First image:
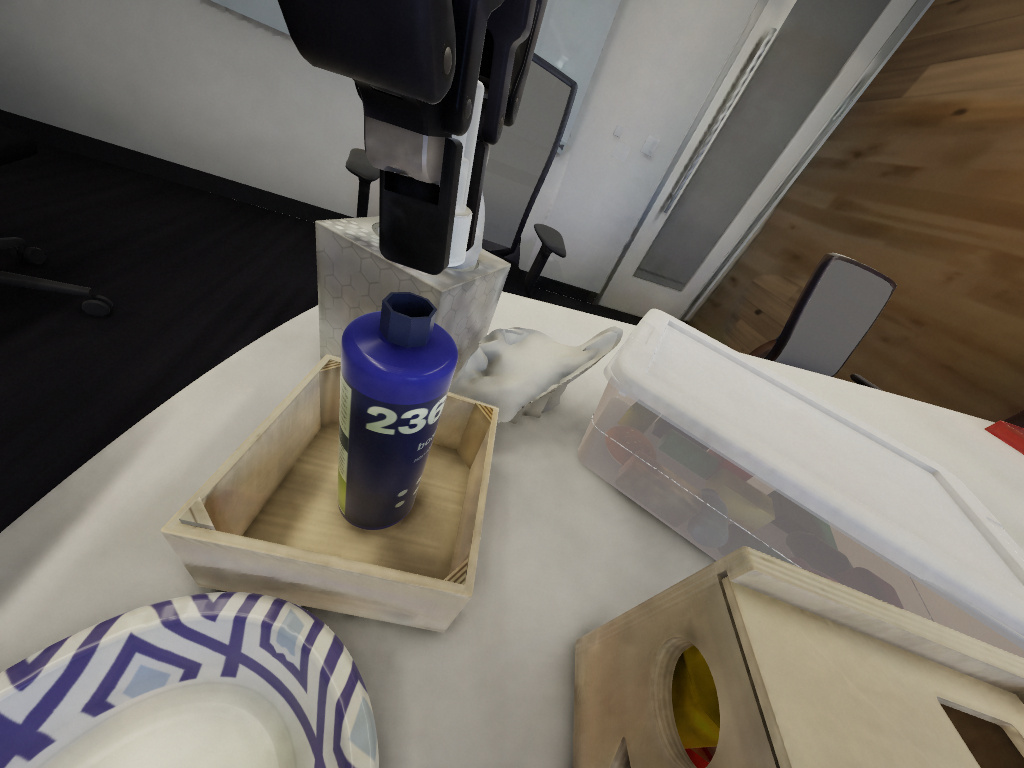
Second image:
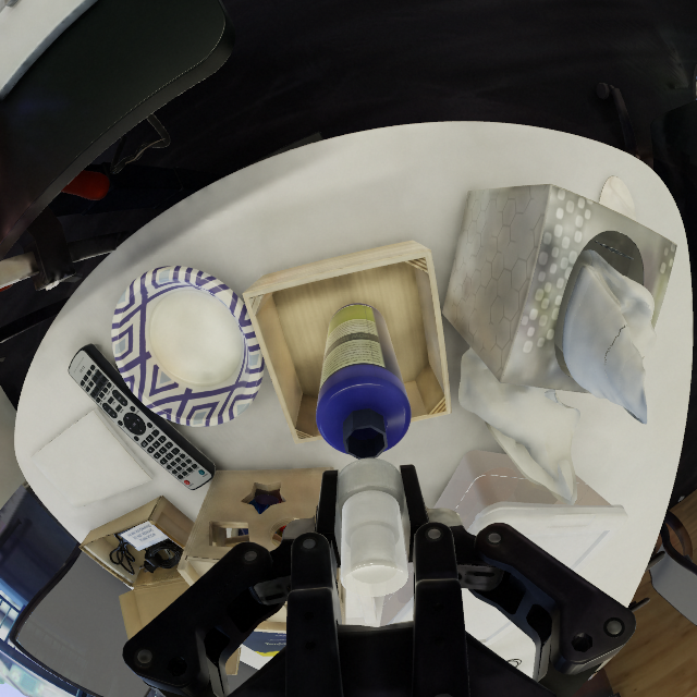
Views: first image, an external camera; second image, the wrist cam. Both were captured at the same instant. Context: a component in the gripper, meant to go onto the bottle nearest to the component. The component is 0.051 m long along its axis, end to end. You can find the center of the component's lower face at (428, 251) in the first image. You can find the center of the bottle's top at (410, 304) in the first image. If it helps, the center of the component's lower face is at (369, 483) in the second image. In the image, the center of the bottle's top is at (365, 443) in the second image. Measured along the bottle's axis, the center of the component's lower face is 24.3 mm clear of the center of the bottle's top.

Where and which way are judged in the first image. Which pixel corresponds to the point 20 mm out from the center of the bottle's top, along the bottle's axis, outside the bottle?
(418, 259)
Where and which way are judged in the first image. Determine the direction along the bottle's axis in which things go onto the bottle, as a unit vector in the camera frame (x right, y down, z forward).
[-0.33, 0.73, 0.60]
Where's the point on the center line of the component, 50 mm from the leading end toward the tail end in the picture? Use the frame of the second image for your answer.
(374, 579)
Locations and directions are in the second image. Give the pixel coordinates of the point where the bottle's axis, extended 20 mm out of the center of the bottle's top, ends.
(367, 471)
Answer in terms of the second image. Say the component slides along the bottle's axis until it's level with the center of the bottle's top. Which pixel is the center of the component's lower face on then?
(366, 448)
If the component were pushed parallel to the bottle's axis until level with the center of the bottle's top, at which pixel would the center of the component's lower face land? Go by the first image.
(417, 307)
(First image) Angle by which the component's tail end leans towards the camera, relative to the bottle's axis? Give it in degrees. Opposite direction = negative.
-1
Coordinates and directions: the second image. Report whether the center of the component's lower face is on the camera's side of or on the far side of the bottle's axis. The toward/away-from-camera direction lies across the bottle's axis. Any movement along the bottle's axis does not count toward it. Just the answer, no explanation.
Far side
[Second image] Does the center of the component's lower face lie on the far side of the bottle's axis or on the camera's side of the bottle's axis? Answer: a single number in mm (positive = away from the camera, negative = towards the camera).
3.0
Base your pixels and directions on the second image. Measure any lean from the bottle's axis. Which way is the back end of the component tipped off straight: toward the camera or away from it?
The back end is tipped toward the camera.
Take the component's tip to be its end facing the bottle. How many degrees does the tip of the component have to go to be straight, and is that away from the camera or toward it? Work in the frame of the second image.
4°, toward the camera
